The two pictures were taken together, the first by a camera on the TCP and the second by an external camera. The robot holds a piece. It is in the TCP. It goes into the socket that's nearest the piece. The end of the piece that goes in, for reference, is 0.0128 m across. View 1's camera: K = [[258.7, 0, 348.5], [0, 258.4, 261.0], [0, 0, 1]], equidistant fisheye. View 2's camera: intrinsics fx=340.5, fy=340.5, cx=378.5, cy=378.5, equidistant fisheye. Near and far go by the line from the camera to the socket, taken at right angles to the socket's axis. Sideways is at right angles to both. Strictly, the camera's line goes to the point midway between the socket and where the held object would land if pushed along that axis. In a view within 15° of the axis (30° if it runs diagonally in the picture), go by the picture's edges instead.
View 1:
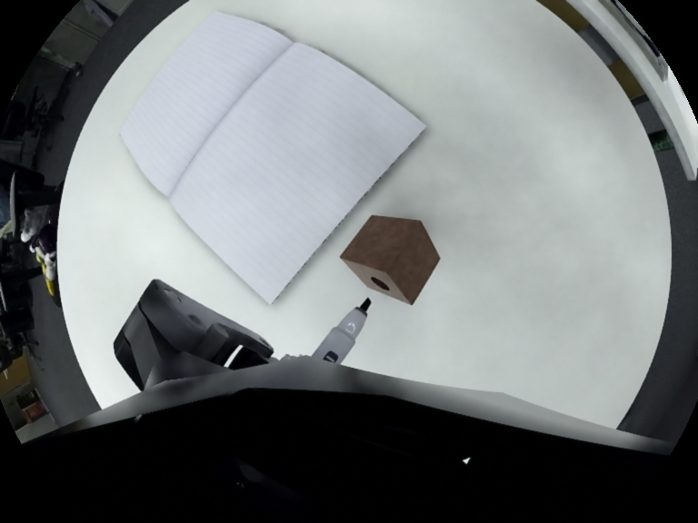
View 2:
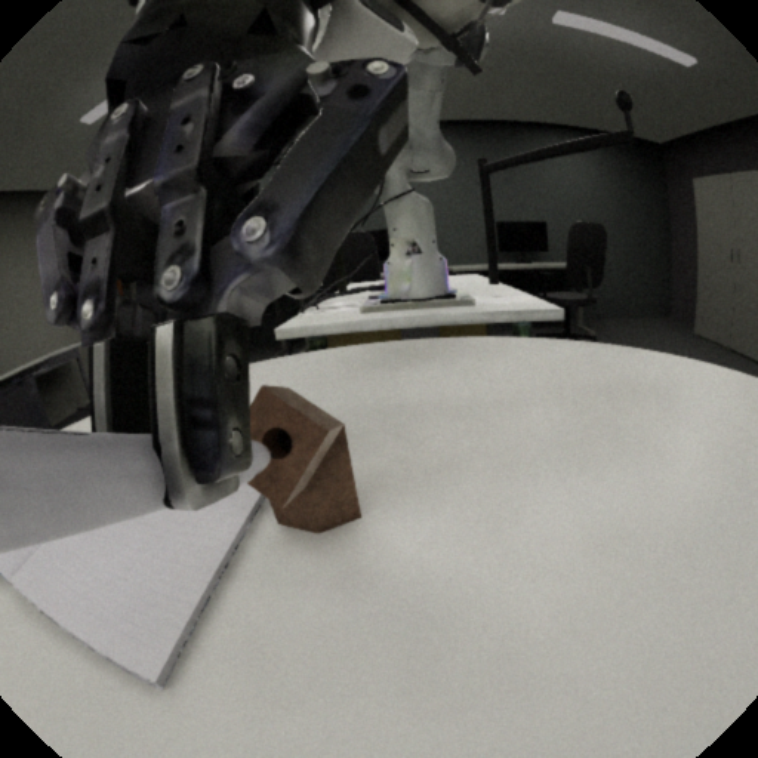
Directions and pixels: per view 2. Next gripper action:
Tilt the piece's tail end 5° toward the bottom of the picture, pivoting on its leading end. Move the piece 3.0 mm toward the top of the picture. Then guide it straight in.
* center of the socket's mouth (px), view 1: (380, 283)
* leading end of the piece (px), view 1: (369, 299)
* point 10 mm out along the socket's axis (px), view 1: (371, 297)
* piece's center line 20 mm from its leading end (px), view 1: (351, 325)
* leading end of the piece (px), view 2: (269, 454)
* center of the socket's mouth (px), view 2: (276, 443)
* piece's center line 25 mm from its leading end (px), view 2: (240, 459)
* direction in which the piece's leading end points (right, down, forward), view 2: [0.09, 0.14, 0.99]
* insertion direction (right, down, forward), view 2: [0.06, 0.05, 1.00]
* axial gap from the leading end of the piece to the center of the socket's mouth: 11.1 mm
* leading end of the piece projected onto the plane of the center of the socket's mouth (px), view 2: (279, 450)
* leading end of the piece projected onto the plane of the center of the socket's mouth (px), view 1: (379, 285)
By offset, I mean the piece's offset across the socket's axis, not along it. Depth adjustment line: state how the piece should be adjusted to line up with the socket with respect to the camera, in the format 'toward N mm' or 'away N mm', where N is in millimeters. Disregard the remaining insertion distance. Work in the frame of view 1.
toward 3.0 mm
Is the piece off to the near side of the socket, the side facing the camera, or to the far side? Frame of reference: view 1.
far
